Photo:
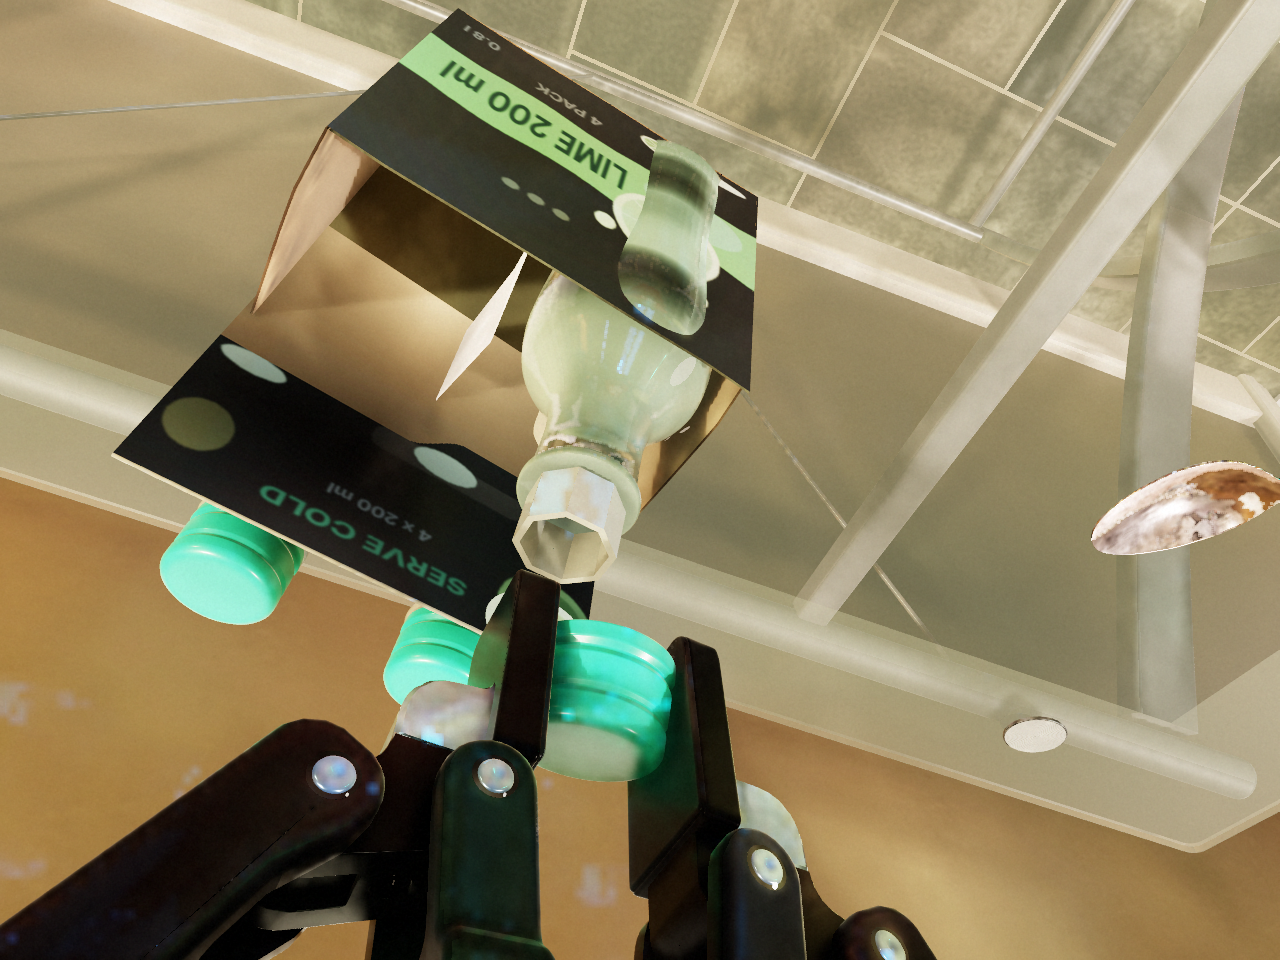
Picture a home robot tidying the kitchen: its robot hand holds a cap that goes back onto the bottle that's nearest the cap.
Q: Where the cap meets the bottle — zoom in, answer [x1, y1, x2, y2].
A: [320, 410, 750, 840]
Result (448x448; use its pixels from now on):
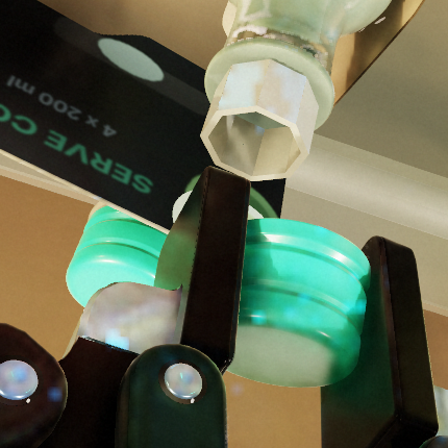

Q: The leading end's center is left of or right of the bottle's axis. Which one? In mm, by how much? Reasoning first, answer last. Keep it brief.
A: Leading end at [292, 258], bottle at [254, 145]
Gap along the axis ≈ 27.3 mm
Pushed straight on, it lands at [316, 139]
Its miss has a component of 59.3 px right
Scale that way ≈ 5.34 px/mm
Offset = 59.3 / 5.34 = 11.1 mm
So: 11.1 mm right

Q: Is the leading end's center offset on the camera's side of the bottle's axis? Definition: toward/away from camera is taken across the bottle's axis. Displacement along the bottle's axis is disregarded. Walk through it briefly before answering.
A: Leading end at [292, 258], bottle at [254, 145]
Gap along the axis ≈ 27.3 mm
Pushed straight on, it lands at [316, 139]
Its miss has a component of 19.7 px towards the camera
Scale that way ≈ 3.66 px/mm
Offset = 19.7 / 3.66 = 5.4 mm
So: yes

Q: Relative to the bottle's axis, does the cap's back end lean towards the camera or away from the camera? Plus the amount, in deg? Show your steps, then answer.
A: Leading end at [292, 258]
10 mm back along its center line: [280, 316]
If it were straight, that would be at [281, 311]
The difference has a component of 5.6 px away from the camera
At about 3.63 px/mm, that's 5.6 / 3.63 = 1.5 mm
Its back end leans asin(1.5 / 10) = 9° that way, so its leading end points towards the camera
So: 9 degrees away

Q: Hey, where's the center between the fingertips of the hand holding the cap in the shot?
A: [289, 244]

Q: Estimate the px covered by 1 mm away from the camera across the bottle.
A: 3.6

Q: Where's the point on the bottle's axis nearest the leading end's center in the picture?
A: [222, 262]
